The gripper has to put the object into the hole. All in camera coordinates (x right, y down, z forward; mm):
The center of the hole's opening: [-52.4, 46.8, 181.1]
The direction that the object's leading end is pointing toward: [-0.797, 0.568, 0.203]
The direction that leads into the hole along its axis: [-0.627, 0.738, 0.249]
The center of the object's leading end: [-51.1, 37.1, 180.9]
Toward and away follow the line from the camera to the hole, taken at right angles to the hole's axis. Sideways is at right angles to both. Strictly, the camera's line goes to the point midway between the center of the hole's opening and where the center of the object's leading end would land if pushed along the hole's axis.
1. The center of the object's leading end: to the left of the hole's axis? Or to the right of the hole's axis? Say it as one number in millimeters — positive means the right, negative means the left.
-5
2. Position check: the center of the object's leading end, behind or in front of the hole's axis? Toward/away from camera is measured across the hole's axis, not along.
behind
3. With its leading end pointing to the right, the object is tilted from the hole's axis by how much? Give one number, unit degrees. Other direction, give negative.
-14
